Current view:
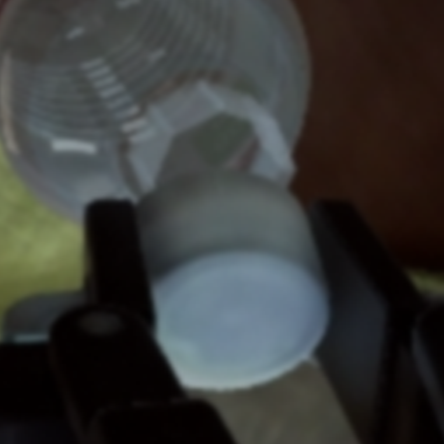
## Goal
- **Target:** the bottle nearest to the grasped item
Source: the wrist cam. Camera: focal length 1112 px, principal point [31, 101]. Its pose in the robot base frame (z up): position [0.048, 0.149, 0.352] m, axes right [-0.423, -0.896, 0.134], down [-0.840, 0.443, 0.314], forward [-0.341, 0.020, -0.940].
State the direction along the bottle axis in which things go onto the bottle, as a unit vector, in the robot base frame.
[0.00, 0.00, -1.00]
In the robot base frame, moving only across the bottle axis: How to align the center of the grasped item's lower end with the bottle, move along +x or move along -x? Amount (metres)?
0.0055 m +x
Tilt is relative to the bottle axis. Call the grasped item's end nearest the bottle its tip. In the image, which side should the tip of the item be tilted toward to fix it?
Left
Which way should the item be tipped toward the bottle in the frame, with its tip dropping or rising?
dropping
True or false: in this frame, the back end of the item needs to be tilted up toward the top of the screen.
True
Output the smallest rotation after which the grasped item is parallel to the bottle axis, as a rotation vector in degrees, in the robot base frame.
[13, 11, 0]
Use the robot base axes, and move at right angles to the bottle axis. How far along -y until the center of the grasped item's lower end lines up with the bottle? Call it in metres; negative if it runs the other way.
0.0067
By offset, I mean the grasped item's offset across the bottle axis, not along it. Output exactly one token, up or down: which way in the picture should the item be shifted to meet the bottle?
up
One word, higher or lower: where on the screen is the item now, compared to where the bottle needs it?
lower
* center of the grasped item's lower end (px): [211, 244]
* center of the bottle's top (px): [221, 176]
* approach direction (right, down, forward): [-0.13, -0.31, 0.94]
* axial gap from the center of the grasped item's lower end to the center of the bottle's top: 0.0082 m
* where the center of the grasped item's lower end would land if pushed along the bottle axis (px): [196, 222]
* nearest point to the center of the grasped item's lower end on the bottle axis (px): [237, 196]
